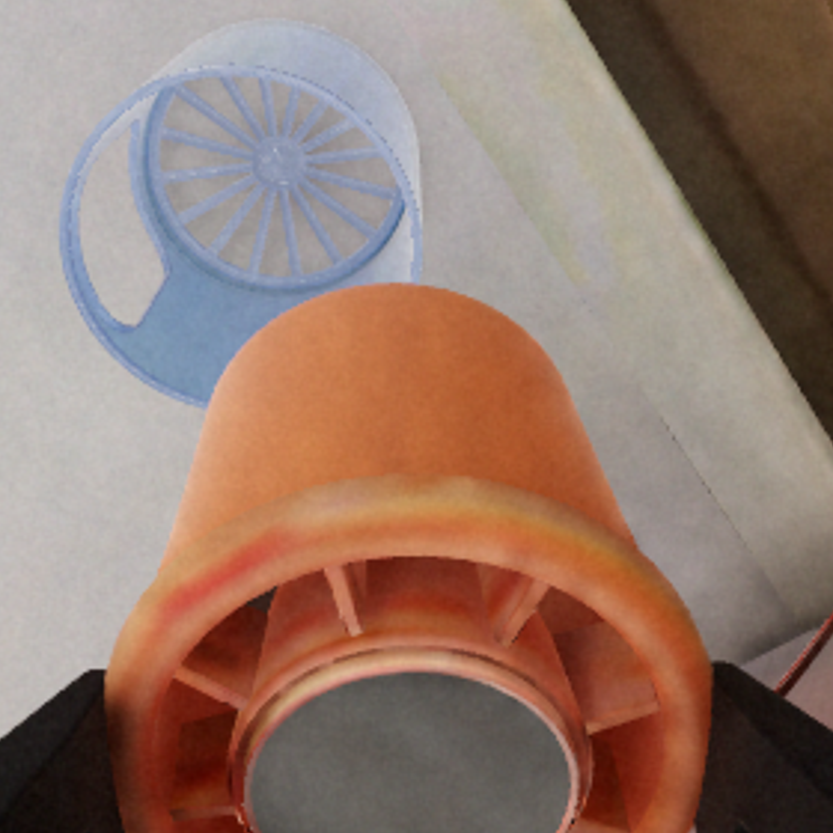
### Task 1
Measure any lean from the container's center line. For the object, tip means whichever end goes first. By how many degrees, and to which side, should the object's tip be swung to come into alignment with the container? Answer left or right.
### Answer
4 degrees, right

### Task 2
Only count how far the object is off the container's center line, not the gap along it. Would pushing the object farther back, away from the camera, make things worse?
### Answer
Yes

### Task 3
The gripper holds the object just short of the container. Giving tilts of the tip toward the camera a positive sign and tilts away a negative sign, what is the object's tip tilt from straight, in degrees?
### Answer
+2°

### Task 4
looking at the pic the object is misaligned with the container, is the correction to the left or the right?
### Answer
to the left
